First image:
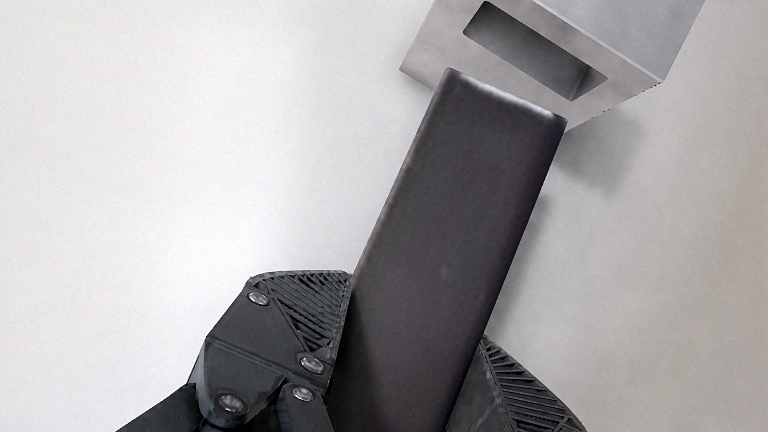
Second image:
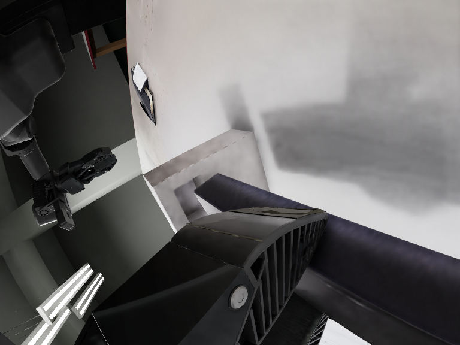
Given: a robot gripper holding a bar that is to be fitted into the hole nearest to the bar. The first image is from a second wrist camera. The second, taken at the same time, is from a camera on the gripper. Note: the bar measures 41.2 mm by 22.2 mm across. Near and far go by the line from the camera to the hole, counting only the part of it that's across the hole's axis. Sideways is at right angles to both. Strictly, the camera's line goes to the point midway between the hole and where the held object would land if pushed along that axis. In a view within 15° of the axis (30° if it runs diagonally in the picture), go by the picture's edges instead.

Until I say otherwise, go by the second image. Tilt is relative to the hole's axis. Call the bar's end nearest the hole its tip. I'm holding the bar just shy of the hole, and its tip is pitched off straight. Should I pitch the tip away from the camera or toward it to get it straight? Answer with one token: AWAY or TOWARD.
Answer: TOWARD
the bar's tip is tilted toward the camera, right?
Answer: no
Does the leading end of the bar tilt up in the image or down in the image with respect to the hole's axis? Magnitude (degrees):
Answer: down, 0.7 degrees
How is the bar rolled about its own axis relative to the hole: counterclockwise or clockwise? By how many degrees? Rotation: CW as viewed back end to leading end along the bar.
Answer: counterclockwise, 6.8 degrees
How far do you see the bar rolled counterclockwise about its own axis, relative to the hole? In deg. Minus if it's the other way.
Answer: 6.8
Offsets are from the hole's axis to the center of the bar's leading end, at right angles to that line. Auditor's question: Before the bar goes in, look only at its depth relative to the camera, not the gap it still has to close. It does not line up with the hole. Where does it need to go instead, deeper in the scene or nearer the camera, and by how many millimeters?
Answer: Nearer the camera, 4.0 mm
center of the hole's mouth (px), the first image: (531, 54)
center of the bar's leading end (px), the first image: (499, 104)
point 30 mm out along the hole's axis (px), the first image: (486, 135)
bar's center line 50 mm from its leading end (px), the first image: (440, 243)
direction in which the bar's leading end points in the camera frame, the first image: [0.40, -0.90, 0.17]
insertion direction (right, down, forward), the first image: [0.49, -0.86, 0.15]
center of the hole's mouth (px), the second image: (198, 205)
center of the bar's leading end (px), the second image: (218, 203)
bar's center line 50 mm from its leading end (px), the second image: (259, 229)
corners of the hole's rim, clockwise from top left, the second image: (172, 190), (201, 173), (219, 218), (195, 234)
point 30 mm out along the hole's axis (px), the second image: (217, 221)
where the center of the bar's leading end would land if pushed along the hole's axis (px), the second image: (209, 197)
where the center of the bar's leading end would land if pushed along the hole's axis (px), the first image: (519, 68)
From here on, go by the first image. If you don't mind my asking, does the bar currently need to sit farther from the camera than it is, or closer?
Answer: closer
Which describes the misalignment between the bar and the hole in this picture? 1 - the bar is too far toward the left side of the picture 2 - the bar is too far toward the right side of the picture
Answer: 1
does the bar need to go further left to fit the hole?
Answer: no
